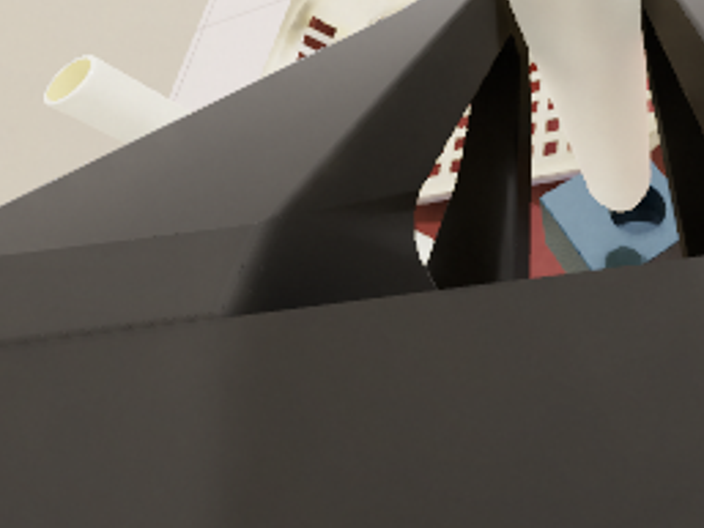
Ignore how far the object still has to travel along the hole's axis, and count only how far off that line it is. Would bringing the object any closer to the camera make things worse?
Yes
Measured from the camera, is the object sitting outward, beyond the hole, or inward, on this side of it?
Inward
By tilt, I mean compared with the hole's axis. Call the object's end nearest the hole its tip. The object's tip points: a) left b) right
b
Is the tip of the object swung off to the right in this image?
Yes.
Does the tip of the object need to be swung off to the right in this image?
No.
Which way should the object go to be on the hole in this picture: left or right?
right
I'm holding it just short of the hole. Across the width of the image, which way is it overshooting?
To the left.
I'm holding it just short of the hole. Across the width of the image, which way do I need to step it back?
To the right.
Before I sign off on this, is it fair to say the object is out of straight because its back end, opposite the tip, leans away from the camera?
No
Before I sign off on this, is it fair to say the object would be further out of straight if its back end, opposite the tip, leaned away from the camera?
No
